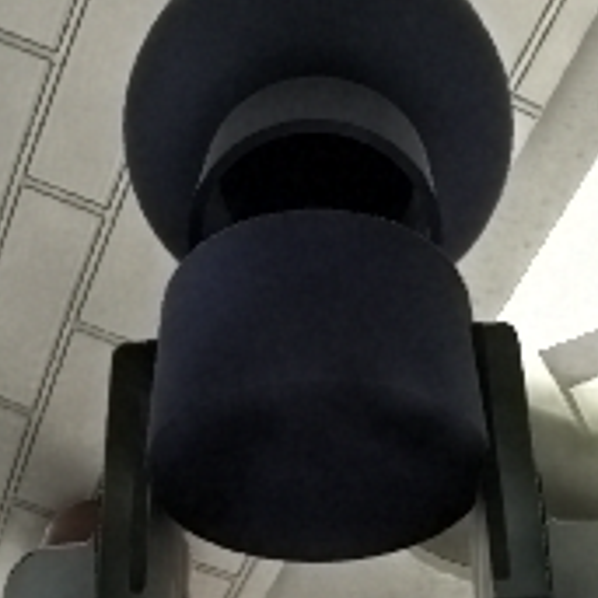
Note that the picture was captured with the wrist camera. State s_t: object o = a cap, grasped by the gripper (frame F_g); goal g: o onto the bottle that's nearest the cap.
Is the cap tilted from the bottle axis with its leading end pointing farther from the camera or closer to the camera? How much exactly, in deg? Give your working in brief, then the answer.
If it were straight, the cap would be seen about 29° from end-on
It's seen about 49° from end-on
Its back end leans 49 - 29 = 20° farther from the camera, so its leading end points closer to the camera
Answer: 20° closer
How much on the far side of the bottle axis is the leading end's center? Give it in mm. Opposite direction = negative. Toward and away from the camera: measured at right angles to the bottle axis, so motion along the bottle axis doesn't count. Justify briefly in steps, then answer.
Leading end at (316, 317), bottle at (315, 240)
Gap along the axis ≈ 10.1 mm
Pushed straight on, it lands at (317, 283)
Its miss has a component of 43.1 px farther from the camera
Scale that way ≈ 6.23 px/mm
Offset = 43.1 / 6.23 = 6.9 mm
Answer: 6.9
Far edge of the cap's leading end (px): (312, 407)
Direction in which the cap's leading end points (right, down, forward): [-0.02, -0.77, 0.64]
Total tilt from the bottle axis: 20°
